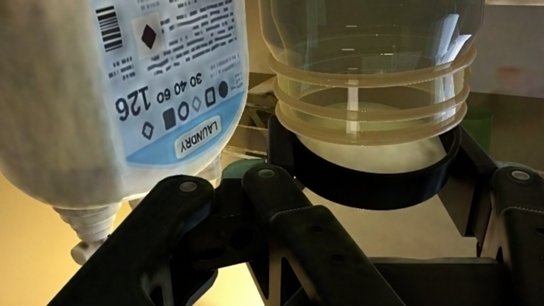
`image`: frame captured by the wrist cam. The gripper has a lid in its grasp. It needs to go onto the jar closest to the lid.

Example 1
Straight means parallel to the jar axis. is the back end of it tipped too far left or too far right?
left
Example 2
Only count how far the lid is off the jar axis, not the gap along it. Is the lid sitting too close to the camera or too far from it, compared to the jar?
Too far
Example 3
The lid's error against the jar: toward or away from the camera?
Away
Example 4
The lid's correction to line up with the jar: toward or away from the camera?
Toward
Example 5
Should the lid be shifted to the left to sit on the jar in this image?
Yes
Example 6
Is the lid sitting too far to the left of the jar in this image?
No
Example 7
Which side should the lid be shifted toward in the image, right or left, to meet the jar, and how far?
Left, 1.2 mm
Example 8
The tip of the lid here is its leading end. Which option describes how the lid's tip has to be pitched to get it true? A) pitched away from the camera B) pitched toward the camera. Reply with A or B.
A
